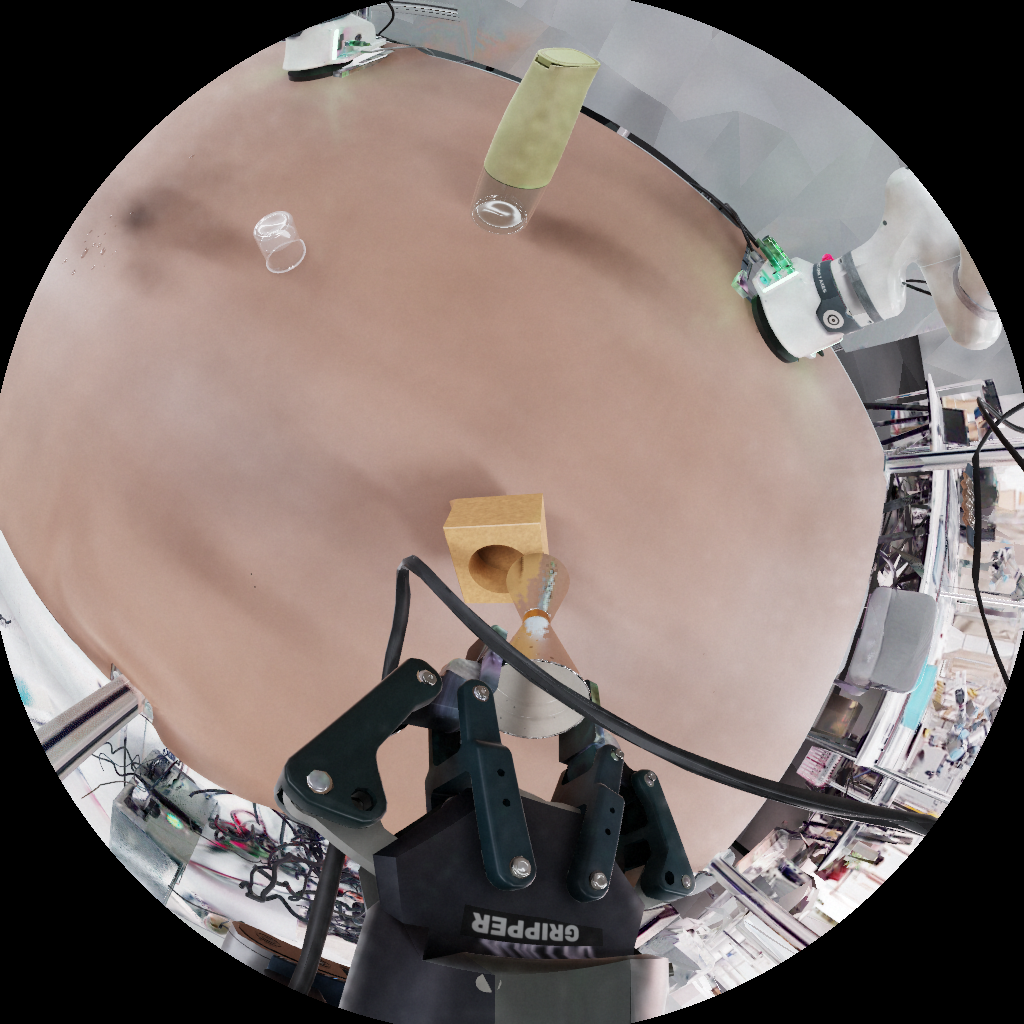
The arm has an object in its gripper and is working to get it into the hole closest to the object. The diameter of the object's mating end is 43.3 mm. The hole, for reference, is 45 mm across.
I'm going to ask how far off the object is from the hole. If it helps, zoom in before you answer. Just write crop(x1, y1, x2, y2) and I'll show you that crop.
crop(380, 460, 710, 790)
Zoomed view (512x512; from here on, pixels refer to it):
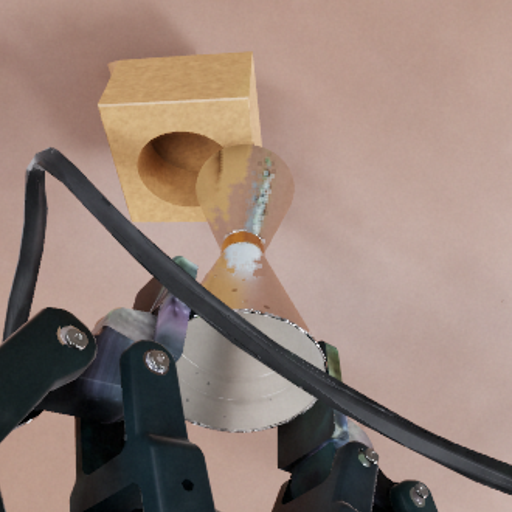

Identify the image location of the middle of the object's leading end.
(245, 189)

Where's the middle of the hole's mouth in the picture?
(186, 171)

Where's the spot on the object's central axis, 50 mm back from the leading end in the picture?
(242, 249)

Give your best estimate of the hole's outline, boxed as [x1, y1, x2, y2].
[137, 131, 235, 207]

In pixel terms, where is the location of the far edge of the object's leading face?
(237, 231)

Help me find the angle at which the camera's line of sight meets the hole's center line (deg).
42 degrees

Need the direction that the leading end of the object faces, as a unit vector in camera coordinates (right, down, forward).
[0.08, -0.26, 0.96]

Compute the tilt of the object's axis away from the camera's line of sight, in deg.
26 degrees

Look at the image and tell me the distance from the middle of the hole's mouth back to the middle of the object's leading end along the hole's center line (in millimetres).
7.1 mm

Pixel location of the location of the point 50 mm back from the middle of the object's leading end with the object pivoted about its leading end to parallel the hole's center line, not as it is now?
(237, 278)

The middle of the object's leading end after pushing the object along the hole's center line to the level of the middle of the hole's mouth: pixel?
(245, 178)

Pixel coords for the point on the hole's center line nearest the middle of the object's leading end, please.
(183, 181)

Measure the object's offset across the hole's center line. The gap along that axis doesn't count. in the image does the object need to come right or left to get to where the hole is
left

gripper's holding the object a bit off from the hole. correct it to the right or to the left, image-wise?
to the left

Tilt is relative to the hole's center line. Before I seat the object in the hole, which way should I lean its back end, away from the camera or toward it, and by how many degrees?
Away from the camera, by 17 degrees.

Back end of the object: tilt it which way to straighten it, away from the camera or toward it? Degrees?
Away from the camera, 17°
